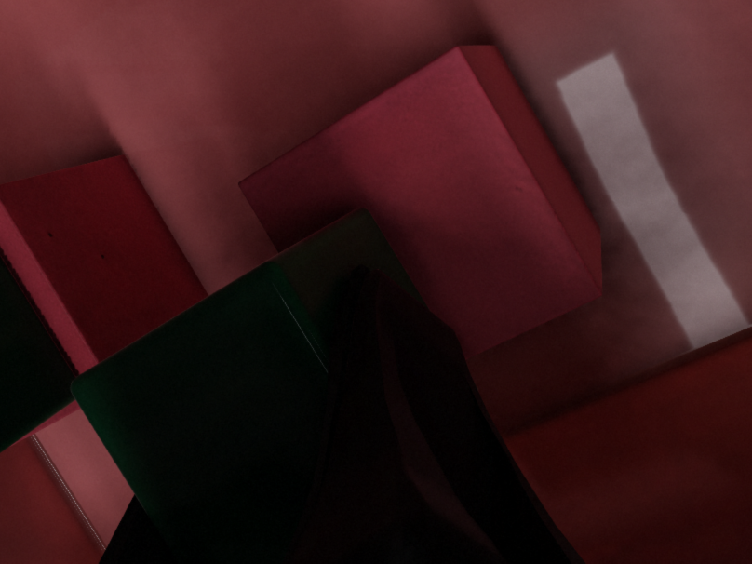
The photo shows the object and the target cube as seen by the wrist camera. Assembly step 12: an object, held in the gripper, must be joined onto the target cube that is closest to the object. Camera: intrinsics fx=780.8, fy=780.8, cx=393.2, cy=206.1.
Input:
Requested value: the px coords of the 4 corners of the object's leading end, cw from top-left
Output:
[203, 302], [367, 202], [483, 392], [310, 475]

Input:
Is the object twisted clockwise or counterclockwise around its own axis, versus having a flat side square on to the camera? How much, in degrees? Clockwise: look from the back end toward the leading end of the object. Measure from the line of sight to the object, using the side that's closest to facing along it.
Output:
clockwise, 15°

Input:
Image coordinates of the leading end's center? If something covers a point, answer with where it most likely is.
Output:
[337, 345]

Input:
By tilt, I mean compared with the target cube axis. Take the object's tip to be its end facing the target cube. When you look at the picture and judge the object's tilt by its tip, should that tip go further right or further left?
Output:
The tip should go further left.

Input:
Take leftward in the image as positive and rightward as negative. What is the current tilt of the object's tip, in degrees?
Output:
-2°

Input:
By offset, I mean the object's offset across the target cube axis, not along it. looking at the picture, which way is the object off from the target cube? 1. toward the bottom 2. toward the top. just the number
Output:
1

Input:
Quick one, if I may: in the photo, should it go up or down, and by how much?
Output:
Up, 25.4 mm

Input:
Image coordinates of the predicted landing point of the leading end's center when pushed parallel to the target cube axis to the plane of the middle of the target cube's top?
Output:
[341, 340]

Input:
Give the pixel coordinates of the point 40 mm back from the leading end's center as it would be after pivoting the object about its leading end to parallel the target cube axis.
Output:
[264, 429]

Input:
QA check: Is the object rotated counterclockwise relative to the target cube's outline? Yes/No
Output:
Yes

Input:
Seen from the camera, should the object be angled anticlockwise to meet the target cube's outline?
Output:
No

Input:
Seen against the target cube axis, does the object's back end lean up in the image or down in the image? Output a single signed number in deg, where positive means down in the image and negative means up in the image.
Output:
-1

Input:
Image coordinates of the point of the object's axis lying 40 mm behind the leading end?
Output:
[258, 425]

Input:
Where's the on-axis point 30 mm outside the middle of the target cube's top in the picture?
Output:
[371, 277]

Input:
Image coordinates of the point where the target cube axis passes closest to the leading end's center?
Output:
[406, 240]

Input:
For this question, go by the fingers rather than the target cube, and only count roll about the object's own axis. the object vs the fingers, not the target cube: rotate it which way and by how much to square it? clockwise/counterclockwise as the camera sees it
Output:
counterclockwise, 7°

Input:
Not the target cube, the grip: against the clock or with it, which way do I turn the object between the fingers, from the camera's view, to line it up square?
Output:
against

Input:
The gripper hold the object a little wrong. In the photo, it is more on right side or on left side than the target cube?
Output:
Left side

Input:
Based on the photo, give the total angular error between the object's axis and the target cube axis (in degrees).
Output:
2°
